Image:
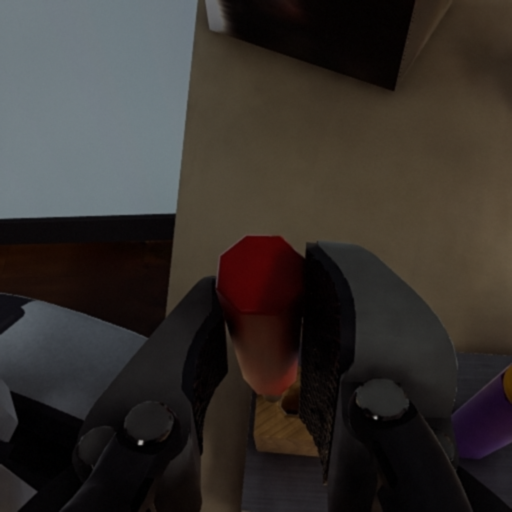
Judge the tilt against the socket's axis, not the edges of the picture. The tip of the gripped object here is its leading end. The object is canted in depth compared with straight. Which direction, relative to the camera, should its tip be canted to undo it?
Toward the camera
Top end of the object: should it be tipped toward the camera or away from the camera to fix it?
away
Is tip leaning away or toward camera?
away
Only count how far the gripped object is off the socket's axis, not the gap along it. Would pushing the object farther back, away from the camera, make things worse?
Yes
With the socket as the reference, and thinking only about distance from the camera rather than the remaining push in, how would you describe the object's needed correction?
Closer to the camera
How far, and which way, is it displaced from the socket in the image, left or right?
8.3 mm left
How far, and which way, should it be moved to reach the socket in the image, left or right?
8.3 mm right
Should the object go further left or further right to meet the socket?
right
